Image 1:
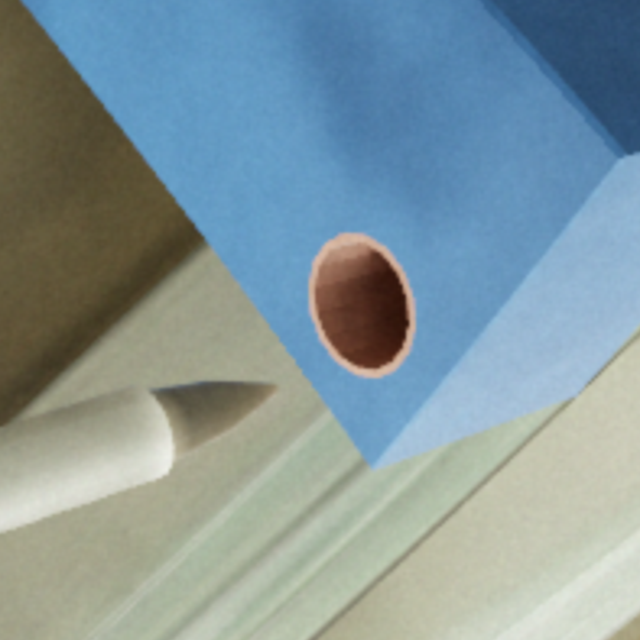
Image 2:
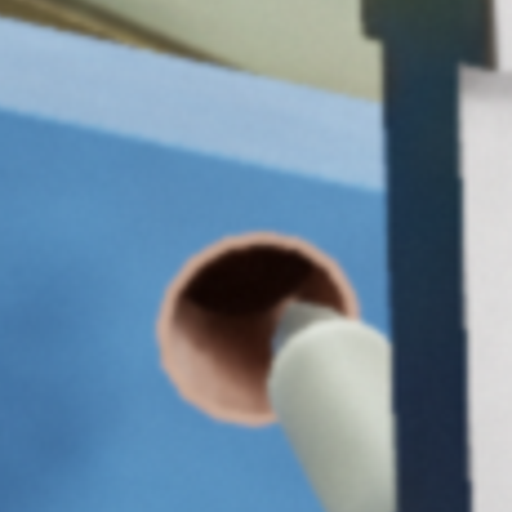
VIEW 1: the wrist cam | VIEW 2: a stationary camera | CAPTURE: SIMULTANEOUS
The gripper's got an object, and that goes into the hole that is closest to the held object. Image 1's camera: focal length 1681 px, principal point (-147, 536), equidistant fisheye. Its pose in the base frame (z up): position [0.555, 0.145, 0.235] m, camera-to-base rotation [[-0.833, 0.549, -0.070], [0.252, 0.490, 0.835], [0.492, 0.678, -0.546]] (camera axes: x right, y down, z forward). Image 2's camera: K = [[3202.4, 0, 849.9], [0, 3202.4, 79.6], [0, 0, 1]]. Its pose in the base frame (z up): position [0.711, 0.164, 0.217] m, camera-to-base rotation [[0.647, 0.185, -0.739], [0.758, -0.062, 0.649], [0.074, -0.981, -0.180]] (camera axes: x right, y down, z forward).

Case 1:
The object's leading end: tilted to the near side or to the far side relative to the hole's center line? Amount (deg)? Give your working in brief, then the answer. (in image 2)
Leading end at (292, 309)
30 mm back along its center line: (371, 444)
If it were straight, that would be at (323, 419)
The difference has a component of 37.7 px to the far side
At about 13.38 px/mm, that's 37.7 / 13.38 = 2.8 mm
Its rear end leans asin(2.8 / 30) = 5° that way, so its leading end points to the near side
Final answer: near side, 5°
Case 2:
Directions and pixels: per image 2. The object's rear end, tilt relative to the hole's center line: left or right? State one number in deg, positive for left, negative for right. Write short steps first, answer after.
Leading end at (292, 309)
30 mm back along its center line: (371, 444)
If it were straight, that would be at (323, 419)
The difference has a component of 40.6 px right
At about 14.26 px/mm, that's 40.6 / 14.26 = 2.8 mm
Its rear end leans asin(2.8 / 30) = 5° that way, so its leading end points left
Final answer: -5
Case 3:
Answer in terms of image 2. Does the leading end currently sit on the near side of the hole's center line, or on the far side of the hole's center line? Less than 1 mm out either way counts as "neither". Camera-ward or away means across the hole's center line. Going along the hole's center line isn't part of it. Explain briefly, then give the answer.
Image 2: leading end at (292, 309), hole at (259, 329)
Image 1: leading end at (275, 388), hole at (360, 305)
Let g be the gap along the axis, d the offset away from image 2's camera, and s the offset to the right in image 2
s ≈ 3.0 mm
In image 2 it looks -1.0 mm out along the axis: 0.27 g + 0.96 d - 0.02 s = -1.0
In image 1 it looks 11.3 mm out along the axis: 0.71 g + 0.59 d + 0.39 s = 11.3
Solving: g = 19.7 mm, d = -6.5 mm
Final answer: near side
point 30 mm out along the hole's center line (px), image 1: (167, 359)
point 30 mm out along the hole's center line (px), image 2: (283, 433)
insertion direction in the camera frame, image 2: [-0.24, -0.19, 0.95]
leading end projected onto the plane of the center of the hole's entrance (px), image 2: (276, 249)
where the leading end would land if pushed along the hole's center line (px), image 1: (397, 351)
